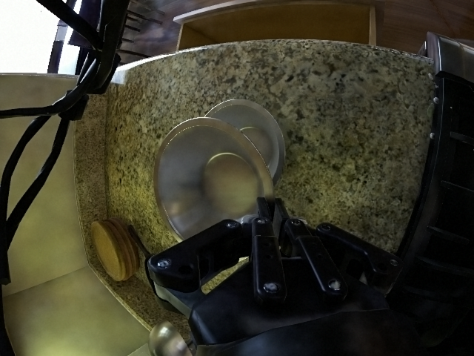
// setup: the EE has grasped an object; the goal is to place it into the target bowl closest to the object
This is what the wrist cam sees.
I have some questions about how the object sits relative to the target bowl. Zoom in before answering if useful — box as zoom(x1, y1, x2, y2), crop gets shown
zoom(140, 30, 370, 260)
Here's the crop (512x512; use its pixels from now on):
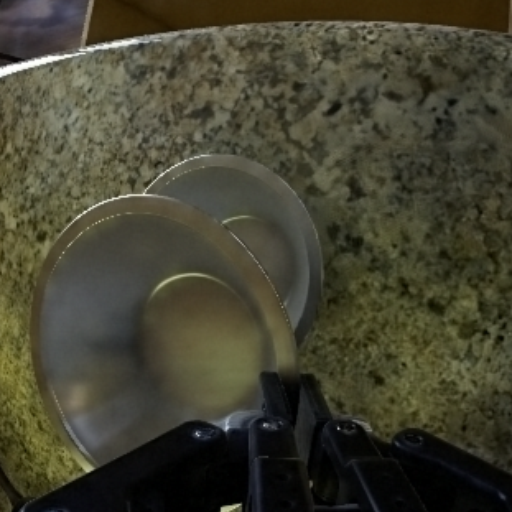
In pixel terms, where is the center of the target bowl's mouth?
(207, 272)
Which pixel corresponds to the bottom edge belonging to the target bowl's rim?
(227, 376)
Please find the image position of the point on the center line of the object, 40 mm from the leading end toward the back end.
(148, 364)
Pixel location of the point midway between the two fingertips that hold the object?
(284, 396)
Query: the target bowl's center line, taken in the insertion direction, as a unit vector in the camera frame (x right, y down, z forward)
[0.51, -0.15, 0.85]
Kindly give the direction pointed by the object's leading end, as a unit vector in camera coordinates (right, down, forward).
[0.50, -0.17, 0.85]
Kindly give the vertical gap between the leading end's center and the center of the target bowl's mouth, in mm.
47 mm
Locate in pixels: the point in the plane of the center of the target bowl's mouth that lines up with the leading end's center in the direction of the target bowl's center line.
(242, 331)
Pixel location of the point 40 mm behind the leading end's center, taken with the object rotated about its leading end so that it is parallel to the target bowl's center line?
(147, 361)
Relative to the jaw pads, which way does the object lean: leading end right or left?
Right
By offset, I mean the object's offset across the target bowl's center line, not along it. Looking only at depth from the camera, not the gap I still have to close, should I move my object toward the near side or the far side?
Toward the far side.
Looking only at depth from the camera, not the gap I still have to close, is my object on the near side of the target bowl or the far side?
It's on the near side.
